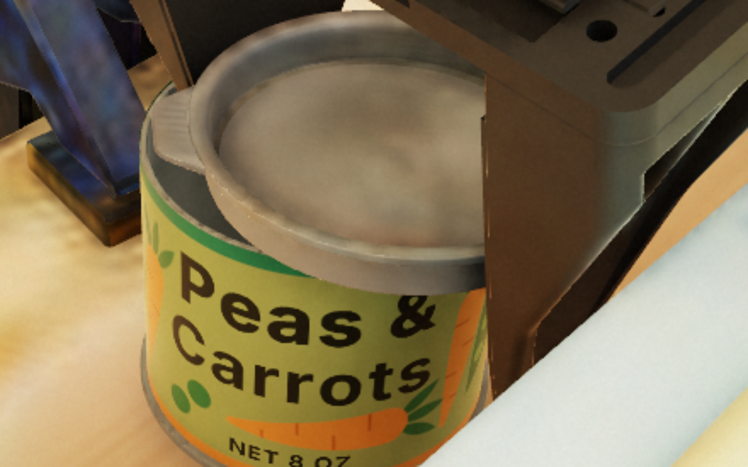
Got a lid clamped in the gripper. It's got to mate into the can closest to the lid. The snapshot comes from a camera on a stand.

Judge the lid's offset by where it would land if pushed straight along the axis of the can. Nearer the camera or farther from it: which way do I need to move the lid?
Farther from it.
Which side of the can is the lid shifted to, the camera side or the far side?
The camera side, 14.7 mm.
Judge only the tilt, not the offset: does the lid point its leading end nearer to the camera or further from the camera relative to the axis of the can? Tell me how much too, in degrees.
nearer, 0.7°
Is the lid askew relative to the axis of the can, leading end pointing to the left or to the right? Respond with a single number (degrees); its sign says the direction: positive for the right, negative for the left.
-1.6
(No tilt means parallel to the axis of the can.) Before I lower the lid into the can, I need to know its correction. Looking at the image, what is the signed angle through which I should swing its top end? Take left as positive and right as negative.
1.6°
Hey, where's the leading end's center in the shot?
(392, 169)
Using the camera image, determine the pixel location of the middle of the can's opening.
(326, 138)
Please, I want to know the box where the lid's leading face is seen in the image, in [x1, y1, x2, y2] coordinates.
[204, 66, 580, 296]
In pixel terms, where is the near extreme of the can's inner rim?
(314, 257)
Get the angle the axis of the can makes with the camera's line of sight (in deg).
53.2°
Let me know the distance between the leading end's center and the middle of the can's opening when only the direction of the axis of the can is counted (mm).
5.9 mm
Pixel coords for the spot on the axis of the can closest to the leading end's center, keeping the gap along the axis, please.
(328, 110)
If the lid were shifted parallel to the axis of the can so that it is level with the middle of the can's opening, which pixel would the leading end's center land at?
(389, 198)
